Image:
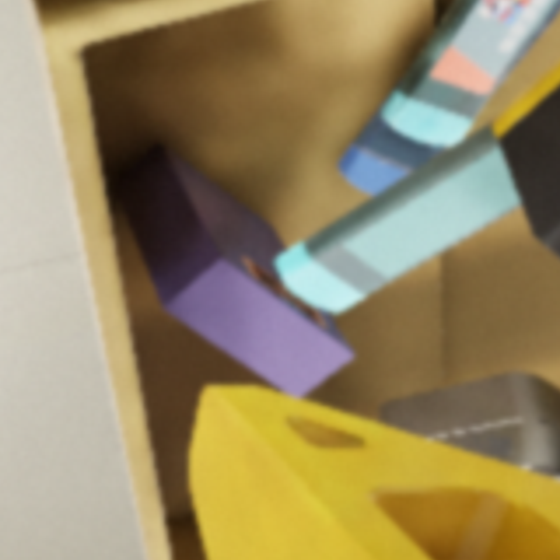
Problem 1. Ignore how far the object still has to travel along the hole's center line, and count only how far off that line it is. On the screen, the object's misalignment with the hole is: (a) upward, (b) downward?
(b) downward
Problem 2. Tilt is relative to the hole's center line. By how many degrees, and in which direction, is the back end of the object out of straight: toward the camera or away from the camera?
8°, toward the camera
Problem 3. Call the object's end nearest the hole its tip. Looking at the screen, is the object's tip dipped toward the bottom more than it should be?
No
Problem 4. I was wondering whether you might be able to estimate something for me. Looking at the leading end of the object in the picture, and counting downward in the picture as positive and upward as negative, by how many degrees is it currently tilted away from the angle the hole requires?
-7°
